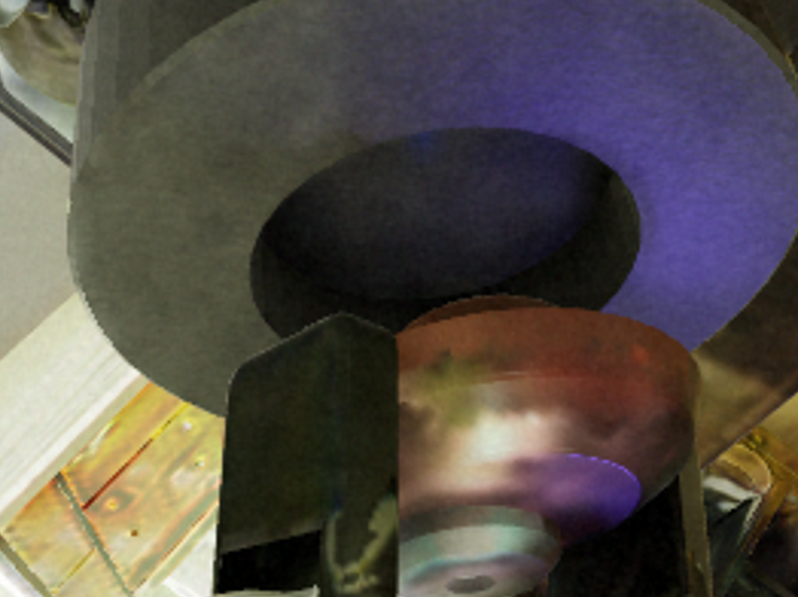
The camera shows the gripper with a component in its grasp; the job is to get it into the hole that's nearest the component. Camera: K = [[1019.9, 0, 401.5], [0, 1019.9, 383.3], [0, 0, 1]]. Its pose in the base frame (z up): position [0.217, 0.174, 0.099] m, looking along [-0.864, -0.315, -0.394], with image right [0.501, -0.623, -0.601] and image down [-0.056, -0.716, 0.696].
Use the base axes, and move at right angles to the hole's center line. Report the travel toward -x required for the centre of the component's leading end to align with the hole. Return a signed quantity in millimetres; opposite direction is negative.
3.6

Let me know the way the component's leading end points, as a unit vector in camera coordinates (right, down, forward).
[-0.09, -0.85, 0.52]

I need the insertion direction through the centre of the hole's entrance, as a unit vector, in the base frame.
[-0.46, 0.51, -0.73]

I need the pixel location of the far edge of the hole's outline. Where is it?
[465, 373]

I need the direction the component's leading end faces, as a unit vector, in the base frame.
[-0.44, 0.50, -0.74]

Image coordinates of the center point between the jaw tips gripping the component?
[490, 387]

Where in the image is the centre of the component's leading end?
[483, 347]

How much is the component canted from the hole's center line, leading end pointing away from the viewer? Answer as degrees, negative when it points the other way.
0

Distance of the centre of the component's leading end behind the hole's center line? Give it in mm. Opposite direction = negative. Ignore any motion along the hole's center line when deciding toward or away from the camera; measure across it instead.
-2.8

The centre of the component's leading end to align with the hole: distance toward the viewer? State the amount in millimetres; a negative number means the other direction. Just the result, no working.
-2.8

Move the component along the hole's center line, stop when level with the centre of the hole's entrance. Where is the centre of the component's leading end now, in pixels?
[466, 255]

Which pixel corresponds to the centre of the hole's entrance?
[446, 272]

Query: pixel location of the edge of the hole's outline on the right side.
[641, 236]

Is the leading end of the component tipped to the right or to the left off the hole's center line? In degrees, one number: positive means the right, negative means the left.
1

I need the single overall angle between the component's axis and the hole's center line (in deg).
1
